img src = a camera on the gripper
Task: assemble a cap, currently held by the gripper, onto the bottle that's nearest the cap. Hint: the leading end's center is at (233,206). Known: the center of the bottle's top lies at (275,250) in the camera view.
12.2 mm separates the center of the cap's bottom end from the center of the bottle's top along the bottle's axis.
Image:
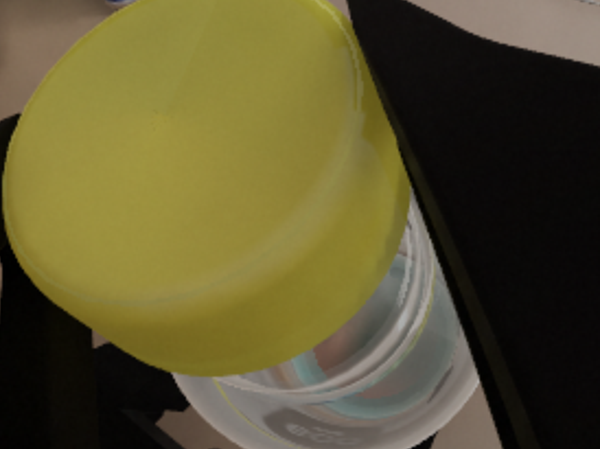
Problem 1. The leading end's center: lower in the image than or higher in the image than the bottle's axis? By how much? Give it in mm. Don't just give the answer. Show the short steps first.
Leading end at (233,206), bottle at (275,250)
Gap along the axis ≈ 12.2 mm
Pushed straight on, it lands at (256,226)
Its miss has a component of 25.7 px up in the image
Scale that way ≈ 7.47 px/mm
Offset = 25.7 / 7.47 = 3.4 mm
Final answer: Higher, 3.4 mm
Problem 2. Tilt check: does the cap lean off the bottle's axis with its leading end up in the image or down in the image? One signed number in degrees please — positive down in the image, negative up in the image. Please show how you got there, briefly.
Leading end at (233,206)
10 mm back along its center line: (199,161)
If it were straight, that would be at (209,185)
The difference has a component of 26.1 px up in the image
At about 9.18 px/mm, that's 26.1 / 9.18 = 2.8 mm
Its rear end leans asin(2.8 / 10) = 16° that way, so its leading end points down in the image
Final answer: +16
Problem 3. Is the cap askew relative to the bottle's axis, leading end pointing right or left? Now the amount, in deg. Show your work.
Leading end at (233,206)
10 mm back along its center line: (199,161)
If it were straight, that would be at (209,185)
The difference has a component of 12.2 px left
At about 9.21 px/mm, that's 12.2 / 9.21 = 1.3 mm
Its rear end leans asin(1.3 / 10) = 7° that way, so its leading end points right
Final answer: Right, 7°
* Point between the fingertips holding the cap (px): (198,96)
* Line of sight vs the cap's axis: 37°
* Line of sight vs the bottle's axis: 15°
